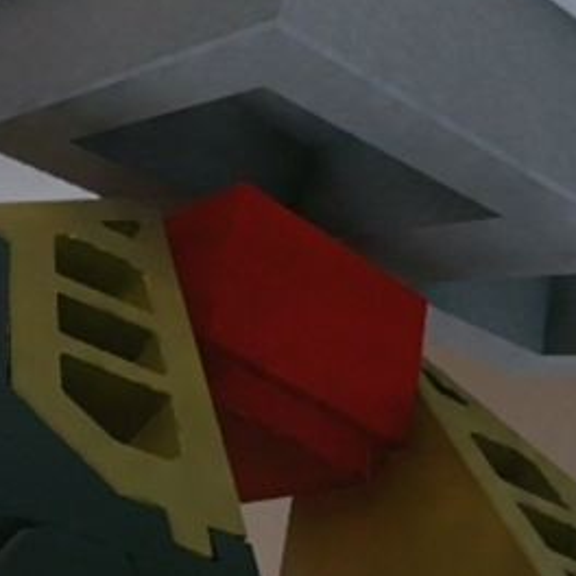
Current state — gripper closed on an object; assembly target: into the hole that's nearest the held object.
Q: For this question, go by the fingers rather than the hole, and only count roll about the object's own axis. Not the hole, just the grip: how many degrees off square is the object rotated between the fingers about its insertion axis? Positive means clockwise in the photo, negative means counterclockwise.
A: 8°

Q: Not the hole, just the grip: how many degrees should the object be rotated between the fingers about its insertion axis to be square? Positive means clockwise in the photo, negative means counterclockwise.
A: -8°

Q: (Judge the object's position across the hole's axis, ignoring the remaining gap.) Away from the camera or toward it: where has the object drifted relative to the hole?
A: Away from it

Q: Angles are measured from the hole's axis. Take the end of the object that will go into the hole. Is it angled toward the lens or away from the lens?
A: Away from the lens

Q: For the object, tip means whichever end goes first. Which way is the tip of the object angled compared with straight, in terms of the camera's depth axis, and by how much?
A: Away from the camera, 13°

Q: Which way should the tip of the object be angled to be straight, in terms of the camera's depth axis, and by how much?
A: Toward the camera, 13°

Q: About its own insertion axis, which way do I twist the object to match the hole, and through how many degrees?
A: Clockwise, through 2 degrees.

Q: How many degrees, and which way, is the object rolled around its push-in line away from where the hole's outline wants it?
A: 2° counterclockwise.

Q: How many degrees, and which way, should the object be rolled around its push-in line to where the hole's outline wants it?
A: 2° clockwise.
